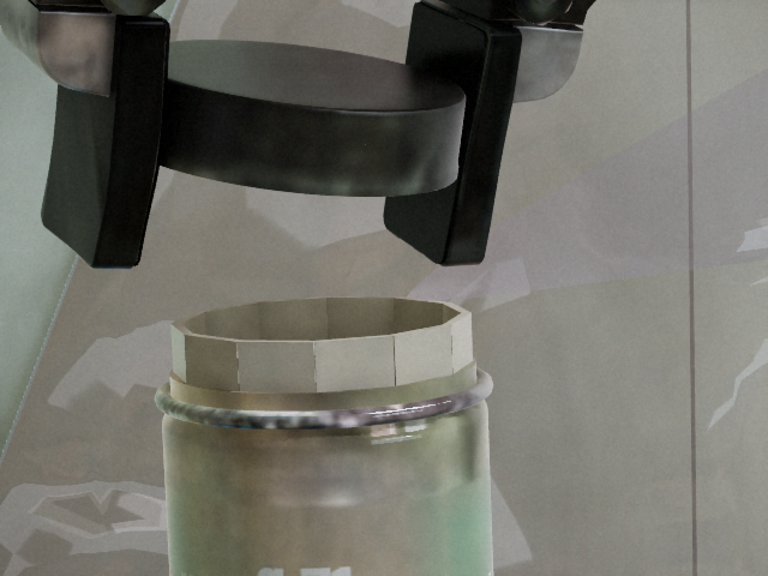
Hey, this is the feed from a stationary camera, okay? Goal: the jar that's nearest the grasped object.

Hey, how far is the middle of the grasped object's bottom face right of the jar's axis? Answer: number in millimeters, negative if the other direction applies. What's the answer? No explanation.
-4
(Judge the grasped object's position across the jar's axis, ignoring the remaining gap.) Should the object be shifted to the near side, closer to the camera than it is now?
Yes
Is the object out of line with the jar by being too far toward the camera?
No
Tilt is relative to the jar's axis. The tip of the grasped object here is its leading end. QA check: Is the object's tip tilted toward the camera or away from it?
The tip is tilted 6° away from the camera.
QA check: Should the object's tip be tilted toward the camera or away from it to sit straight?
The tip should be tilted 6° toward the camera.
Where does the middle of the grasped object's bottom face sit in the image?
(288, 155)
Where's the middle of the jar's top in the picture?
(320, 318)
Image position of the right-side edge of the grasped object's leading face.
(457, 174)
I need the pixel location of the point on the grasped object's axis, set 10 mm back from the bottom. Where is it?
(296, 89)
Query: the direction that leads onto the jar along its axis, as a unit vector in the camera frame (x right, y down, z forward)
[0.04, 0.99, 0.14]
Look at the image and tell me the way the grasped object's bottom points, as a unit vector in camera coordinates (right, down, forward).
[-0.12, 0.96, 0.25]
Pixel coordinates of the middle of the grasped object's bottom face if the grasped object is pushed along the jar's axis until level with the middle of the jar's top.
(295, 314)
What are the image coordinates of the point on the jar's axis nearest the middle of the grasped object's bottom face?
(313, 158)
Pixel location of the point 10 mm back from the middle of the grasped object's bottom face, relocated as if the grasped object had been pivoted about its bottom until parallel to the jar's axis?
(285, 88)
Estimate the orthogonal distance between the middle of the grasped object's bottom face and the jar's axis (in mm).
6 mm
